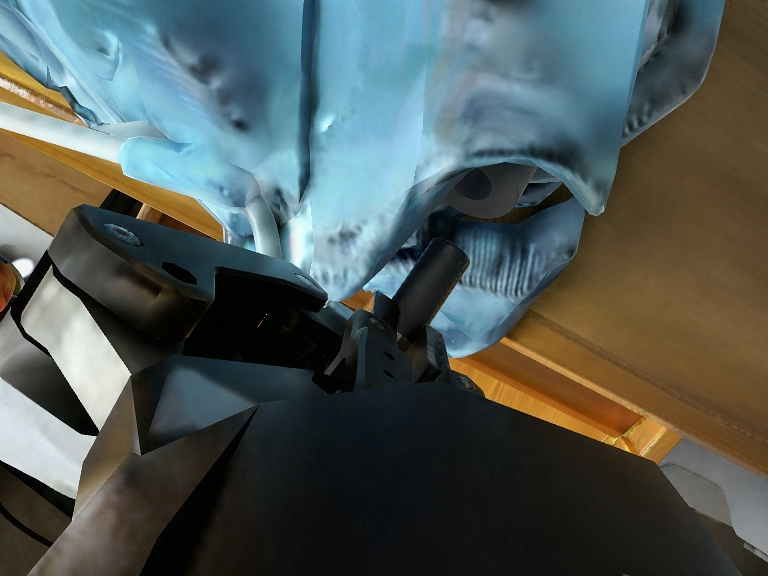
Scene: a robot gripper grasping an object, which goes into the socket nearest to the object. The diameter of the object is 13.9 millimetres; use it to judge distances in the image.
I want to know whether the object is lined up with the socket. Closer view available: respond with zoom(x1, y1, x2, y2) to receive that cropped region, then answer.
zoom(370, 70, 640, 340)
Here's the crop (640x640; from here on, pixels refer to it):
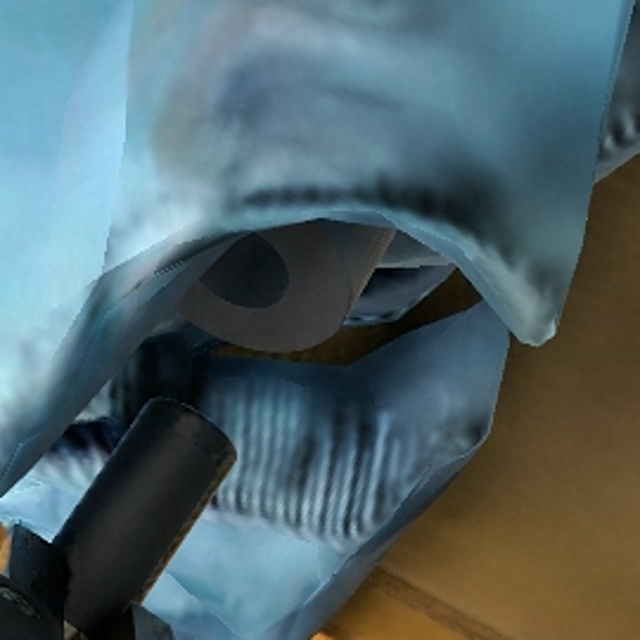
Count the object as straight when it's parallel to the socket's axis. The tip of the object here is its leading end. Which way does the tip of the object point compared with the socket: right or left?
Right
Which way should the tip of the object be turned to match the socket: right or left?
Left
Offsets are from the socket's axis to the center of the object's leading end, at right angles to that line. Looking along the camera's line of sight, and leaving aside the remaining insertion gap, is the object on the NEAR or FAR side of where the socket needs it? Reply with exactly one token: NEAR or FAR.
NEAR
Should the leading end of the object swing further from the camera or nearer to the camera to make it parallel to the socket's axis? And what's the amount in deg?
further, 15°
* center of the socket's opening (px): [236, 265]
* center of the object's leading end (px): [194, 427]
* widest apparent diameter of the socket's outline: 113 px
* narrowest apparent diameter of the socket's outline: 73 px
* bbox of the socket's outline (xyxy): [185, 221, 288, 308]
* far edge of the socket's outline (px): [218, 296]
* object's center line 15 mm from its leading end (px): [132, 520]
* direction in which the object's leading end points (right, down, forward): [0.56, -0.80, 0.21]
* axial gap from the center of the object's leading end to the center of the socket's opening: 28.4 mm
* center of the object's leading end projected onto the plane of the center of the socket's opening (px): [284, 281]
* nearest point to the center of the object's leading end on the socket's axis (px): [144, 409]
